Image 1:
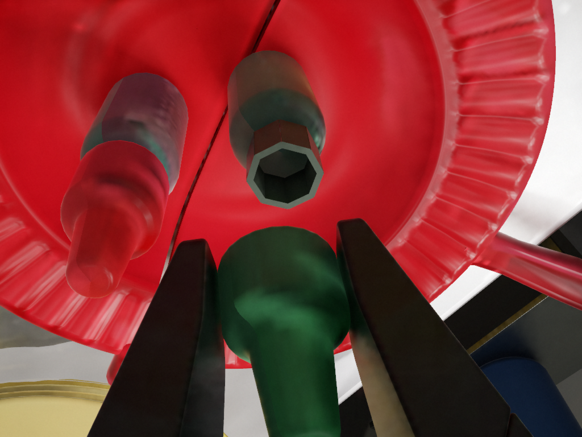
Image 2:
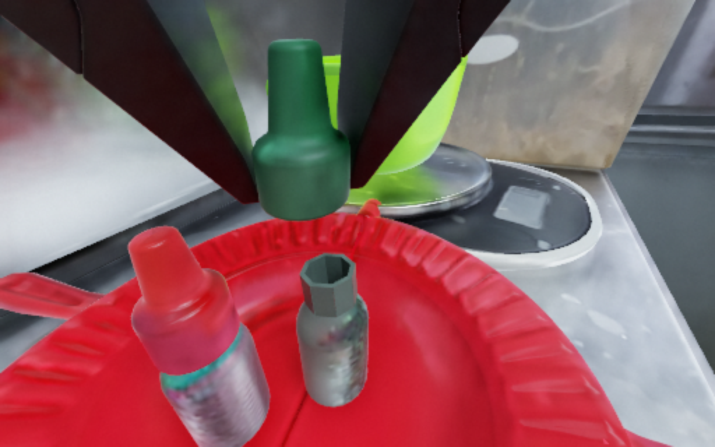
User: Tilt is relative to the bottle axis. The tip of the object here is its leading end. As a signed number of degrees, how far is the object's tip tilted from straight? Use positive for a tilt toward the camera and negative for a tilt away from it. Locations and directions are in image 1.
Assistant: +6°
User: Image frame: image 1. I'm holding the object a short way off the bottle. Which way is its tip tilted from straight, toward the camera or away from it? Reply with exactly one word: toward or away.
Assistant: toward
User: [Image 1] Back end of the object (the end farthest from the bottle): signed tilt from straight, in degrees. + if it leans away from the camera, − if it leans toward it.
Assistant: 6°
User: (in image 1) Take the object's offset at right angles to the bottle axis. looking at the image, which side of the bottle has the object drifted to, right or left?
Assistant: left
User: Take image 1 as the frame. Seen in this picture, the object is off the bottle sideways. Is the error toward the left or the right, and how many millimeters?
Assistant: Toward the left, 3.0 mm
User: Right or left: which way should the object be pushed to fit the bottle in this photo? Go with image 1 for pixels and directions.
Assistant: It should be pushed to the right.
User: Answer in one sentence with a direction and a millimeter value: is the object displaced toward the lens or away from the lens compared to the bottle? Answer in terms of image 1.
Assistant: It is displaced 3.6 mm away from the lens.
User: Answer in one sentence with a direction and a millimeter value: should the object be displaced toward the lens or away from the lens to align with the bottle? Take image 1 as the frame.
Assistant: It should be displaced 3.6 mm toward the lens.
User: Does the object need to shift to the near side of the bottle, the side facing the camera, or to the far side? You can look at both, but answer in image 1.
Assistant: near
